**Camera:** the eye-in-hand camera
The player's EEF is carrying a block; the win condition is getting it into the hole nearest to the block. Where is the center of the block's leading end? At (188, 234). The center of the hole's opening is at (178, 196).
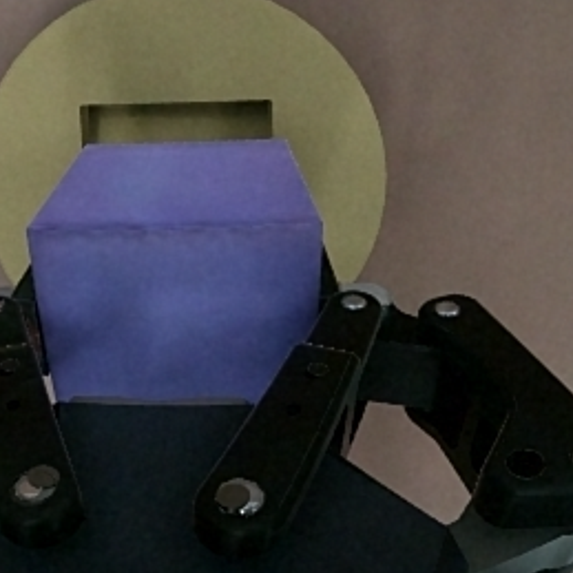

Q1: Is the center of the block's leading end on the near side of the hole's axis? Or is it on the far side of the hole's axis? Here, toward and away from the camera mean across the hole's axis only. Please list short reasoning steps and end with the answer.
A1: Leading end at (188, 234), hole at (178, 196)
Gap along the axis ≈ 22.4 mm
Pushed straight in, it lands at (190, 210)
Its miss has a component of 12.6 px to the far side
Scale that way ≈ 2.7 px/mm
Offset = 12.6 / 2.7 = 4.7 mm
Answer: Far side
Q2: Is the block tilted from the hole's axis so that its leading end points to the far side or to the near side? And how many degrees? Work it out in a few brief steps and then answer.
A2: If it were straight, the block would be seen about 22° from end-on
It's seen about 26° from end-on
Its tail end leans 26 - 22 = 4° to the far side, so its leading end points to the near side
Answer: 4 deg to the near side
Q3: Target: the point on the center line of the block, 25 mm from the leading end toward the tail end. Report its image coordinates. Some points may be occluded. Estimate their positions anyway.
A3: (185, 274)
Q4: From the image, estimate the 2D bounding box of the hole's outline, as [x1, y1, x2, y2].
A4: [79, 99, 272, 281]
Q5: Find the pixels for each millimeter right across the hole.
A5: 2.9
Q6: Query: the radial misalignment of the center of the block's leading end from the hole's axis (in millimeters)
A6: 6.6
